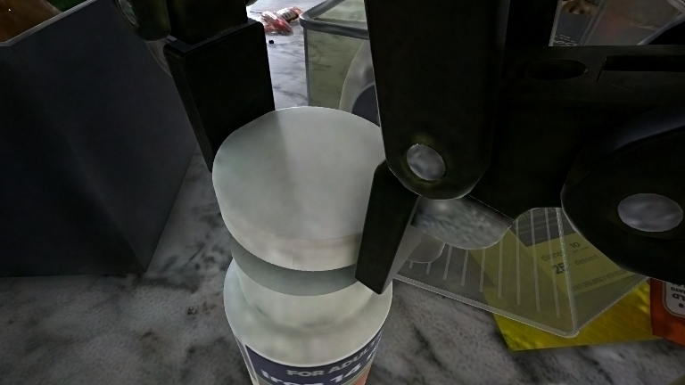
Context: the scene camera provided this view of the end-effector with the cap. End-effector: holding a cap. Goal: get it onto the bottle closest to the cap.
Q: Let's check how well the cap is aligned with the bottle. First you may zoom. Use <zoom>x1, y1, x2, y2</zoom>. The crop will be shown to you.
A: <zoom>220, 60, 530, 370</zoom>
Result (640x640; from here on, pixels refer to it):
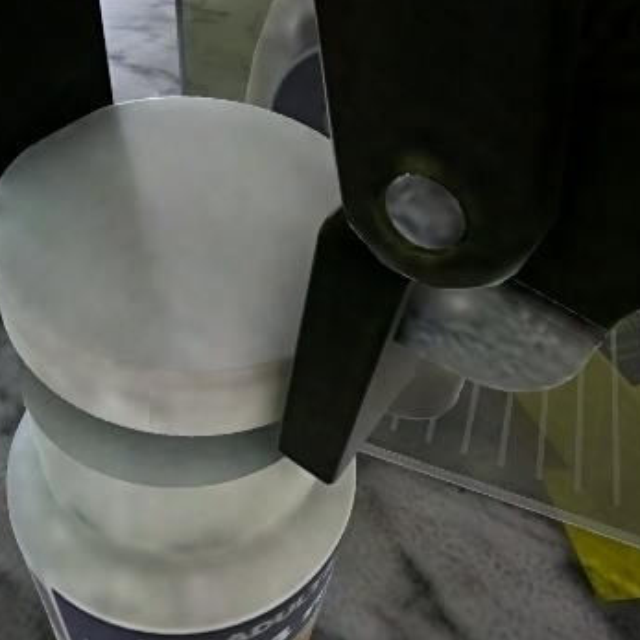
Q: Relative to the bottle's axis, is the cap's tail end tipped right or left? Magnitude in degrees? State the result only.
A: Right, 2°
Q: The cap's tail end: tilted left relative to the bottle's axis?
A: No
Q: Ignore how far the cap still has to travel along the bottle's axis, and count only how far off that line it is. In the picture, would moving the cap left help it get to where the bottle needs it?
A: Yes
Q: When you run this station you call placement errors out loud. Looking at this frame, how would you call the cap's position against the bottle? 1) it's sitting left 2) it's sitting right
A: 2
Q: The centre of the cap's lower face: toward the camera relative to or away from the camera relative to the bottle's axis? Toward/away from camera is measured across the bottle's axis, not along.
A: Away
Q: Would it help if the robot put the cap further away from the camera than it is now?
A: No
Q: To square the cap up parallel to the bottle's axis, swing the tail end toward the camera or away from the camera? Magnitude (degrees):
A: Away, 4°
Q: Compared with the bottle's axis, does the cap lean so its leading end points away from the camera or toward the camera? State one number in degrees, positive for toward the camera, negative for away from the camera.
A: -4
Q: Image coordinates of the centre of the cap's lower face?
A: [193, 271]
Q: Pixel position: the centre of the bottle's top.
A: [184, 341]
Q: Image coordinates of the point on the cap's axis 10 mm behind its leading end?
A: [197, 213]
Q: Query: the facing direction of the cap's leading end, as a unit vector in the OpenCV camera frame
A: [-0.10, 0.67, 0.74]
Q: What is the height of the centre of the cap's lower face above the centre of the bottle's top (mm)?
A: 7.1 mm
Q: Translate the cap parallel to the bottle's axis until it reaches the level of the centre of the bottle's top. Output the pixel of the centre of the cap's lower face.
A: [193, 310]
